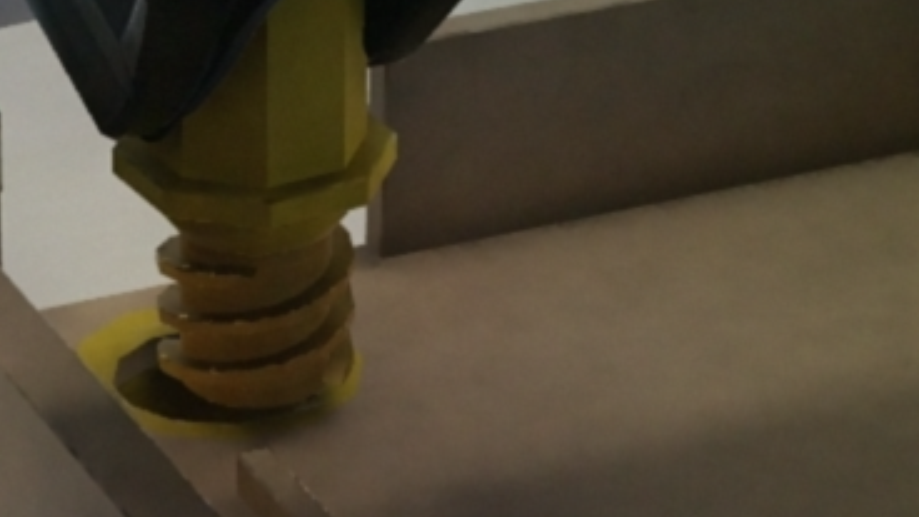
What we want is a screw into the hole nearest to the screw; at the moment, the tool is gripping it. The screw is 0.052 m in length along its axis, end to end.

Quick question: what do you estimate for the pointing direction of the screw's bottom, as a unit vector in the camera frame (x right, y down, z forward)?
[0.02, 0.88, 0.48]
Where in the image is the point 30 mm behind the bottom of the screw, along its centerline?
(254, 80)
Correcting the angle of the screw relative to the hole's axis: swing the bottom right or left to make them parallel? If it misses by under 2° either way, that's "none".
none
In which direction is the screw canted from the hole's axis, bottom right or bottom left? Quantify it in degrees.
Right, 0.6°
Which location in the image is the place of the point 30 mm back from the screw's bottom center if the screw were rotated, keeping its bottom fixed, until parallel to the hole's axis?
(258, 80)
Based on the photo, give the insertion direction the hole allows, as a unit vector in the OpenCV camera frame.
[0.01, 0.87, 0.49]
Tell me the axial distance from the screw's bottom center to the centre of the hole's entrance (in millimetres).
2 mm
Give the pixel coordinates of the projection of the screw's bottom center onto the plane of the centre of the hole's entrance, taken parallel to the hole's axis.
(255, 395)
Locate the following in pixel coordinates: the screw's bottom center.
(255, 373)
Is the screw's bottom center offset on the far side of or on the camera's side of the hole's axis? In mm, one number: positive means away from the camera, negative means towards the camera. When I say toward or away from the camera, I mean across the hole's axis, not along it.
-5
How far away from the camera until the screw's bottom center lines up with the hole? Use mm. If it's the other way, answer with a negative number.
+5
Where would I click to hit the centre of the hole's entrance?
(216, 368)
